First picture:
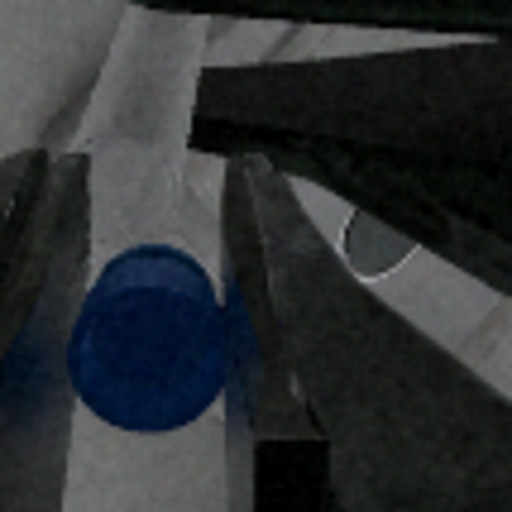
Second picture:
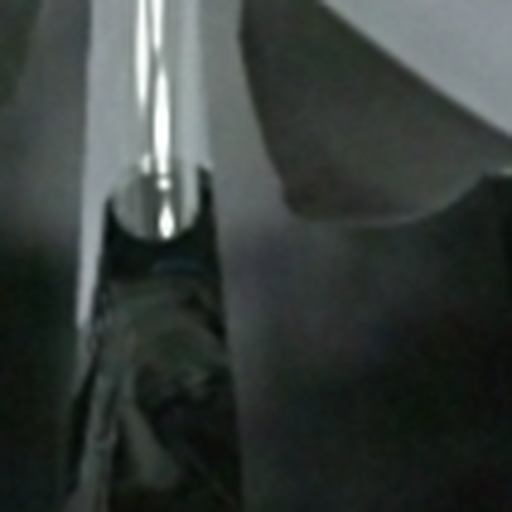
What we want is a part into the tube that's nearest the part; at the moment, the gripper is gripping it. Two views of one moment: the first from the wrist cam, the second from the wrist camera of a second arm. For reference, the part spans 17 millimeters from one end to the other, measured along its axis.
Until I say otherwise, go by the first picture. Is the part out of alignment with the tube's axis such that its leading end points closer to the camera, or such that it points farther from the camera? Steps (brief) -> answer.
If it were straight, the part would be seen about 27° from end-on
It's seen about 19° from end-on
Its back end leans 27 - 19 = 8° closer to the camera, so its leading end points farther from the camera
Answer: Farther
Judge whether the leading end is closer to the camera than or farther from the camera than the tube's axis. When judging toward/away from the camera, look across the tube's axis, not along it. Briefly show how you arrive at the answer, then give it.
The first picture: leading end at (154, 296), tube at (117, 192)
The second picture: leading end at (180, 285), tube at (155, 203)
Let g be the gap along the axis, d the offset away from the first picture's camera, and s the offset to the right in the first picture
s ≈ 5.6 mm
In the first picture it looks 8.3 mm out along the axis: 0.39 g + 0.92 d - 0.04 s = 8.3
In the second picture it looks 12.7 mm out along the axis: 0.54 g - 0.13 d + 0.83 s = 12.7
Solving: g = 15.6 mm, d = 2.7 mm
Answer: Farther
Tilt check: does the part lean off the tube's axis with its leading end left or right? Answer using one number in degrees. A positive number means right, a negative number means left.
-1
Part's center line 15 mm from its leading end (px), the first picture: (148, 354)
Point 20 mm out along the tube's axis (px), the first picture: (93, 278)
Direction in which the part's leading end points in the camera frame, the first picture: [0.04, -0.06, 1.00]
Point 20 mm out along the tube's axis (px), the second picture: (157, 271)
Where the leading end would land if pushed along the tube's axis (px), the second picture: (180, 232)
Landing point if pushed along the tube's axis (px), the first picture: (167, 228)
